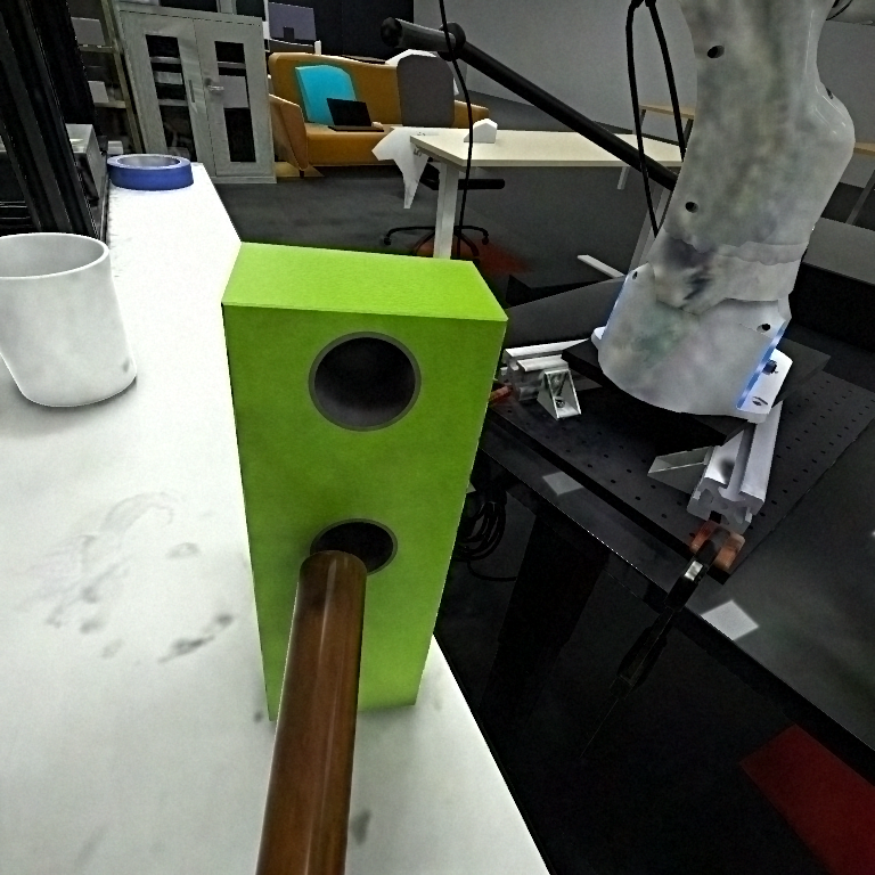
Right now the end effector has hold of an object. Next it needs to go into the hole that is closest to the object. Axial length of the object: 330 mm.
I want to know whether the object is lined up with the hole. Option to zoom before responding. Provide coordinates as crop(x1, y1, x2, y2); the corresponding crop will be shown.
crop(140, 400, 530, 790)
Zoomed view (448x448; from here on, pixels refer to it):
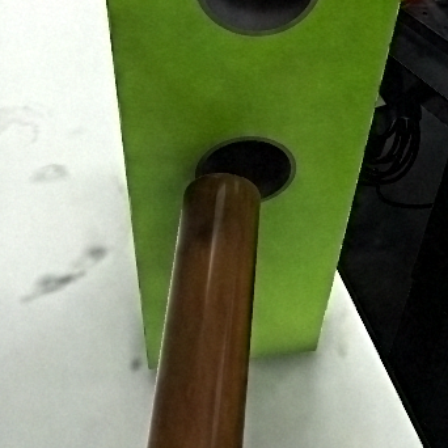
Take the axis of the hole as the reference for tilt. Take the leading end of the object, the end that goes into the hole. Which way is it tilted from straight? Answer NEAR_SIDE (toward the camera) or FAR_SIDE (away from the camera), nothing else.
NEAR_SIDE
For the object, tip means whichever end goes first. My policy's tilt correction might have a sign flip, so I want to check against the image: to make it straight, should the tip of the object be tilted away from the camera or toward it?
The tip should be tilted away from the camera.
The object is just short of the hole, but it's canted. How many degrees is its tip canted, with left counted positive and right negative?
-7°
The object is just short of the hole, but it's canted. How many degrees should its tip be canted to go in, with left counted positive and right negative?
+7°
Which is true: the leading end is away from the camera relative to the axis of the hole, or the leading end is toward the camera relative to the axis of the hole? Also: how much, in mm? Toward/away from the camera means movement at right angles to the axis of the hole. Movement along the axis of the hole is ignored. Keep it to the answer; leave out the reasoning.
toward, 1.1 mm
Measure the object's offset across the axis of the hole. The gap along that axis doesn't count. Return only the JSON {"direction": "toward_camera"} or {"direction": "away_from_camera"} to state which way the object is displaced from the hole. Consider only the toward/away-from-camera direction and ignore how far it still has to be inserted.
{"direction": "toward_camera"}
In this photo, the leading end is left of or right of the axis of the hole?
left
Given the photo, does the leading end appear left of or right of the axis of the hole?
left
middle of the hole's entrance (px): (246, 172)
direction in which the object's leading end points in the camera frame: [-0.04, -0.73, 0.68]
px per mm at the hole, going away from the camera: 2.9
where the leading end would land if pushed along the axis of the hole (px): (223, 171)
